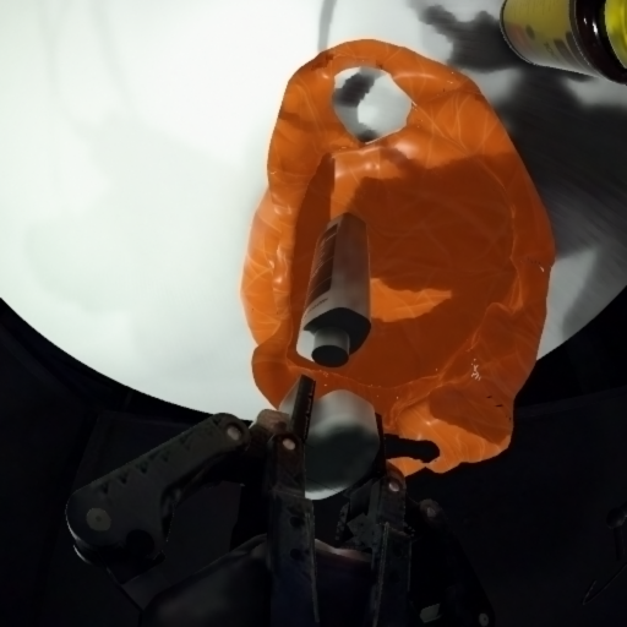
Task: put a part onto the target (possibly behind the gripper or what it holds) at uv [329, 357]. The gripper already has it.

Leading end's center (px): (328, 432)
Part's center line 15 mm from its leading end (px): (327, 456)
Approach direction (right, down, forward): [0.11, -0.70, 0.70]
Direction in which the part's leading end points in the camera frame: [0.05, -0.32, 0.94]
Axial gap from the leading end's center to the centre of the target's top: 37 mm
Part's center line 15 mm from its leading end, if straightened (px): (324, 464)
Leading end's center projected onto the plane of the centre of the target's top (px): (334, 364)
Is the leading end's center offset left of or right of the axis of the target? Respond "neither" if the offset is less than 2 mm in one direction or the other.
Right
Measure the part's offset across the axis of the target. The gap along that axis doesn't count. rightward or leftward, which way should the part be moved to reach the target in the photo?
leftward
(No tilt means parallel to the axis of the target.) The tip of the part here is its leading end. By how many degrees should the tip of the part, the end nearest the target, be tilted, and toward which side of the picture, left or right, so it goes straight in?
3° to the right
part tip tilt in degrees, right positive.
-3
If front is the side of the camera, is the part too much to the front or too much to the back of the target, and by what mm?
Too much to the back, 5 mm.
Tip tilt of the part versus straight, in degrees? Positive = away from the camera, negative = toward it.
+26°
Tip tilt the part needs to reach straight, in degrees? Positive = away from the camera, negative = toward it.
-26°
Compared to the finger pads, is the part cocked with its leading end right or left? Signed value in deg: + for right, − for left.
0
